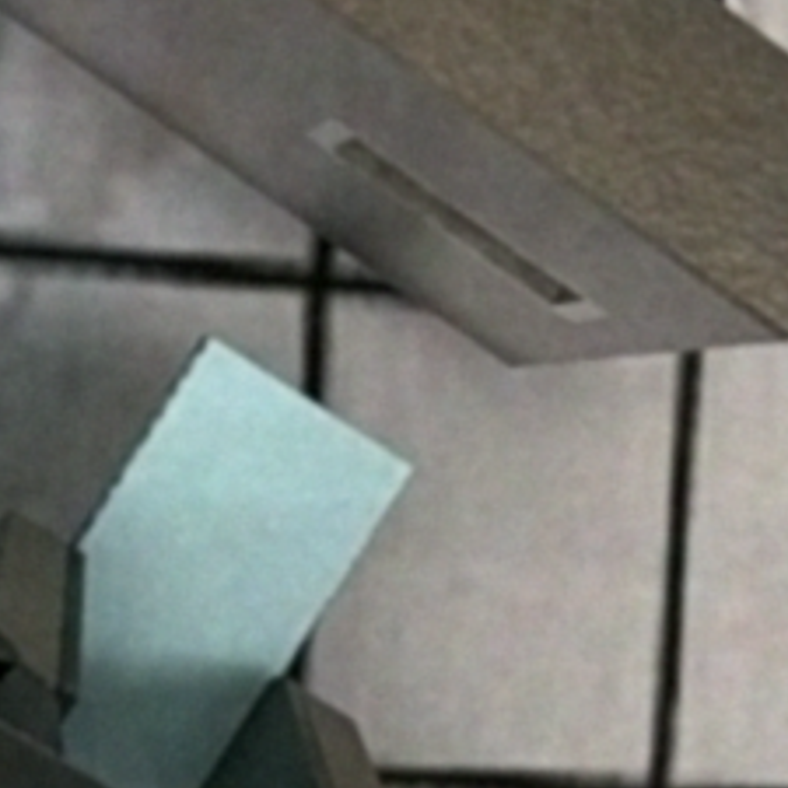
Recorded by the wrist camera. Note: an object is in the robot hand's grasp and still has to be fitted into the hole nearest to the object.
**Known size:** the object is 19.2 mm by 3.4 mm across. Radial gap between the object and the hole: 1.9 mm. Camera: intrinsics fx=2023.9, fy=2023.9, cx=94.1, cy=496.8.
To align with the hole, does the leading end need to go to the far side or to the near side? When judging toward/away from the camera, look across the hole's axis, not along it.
Far side
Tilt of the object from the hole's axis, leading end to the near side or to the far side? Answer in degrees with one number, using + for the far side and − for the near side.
-6
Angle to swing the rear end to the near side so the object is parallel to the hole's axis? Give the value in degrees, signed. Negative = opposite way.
+6
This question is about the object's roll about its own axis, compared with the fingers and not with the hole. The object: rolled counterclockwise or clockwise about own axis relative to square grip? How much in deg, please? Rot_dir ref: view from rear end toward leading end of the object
2 degrees clockwise
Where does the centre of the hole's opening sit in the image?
(456, 223)
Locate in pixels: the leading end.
(308, 401)
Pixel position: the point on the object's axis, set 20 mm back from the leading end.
(171, 618)
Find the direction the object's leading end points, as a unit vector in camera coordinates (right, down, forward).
[0.53, -0.84, -0.04]
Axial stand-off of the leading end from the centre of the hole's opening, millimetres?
19.5 mm
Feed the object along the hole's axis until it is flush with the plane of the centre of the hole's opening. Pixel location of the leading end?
(442, 193)
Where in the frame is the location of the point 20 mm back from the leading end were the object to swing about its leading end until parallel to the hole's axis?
(169, 618)
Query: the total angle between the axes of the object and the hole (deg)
6
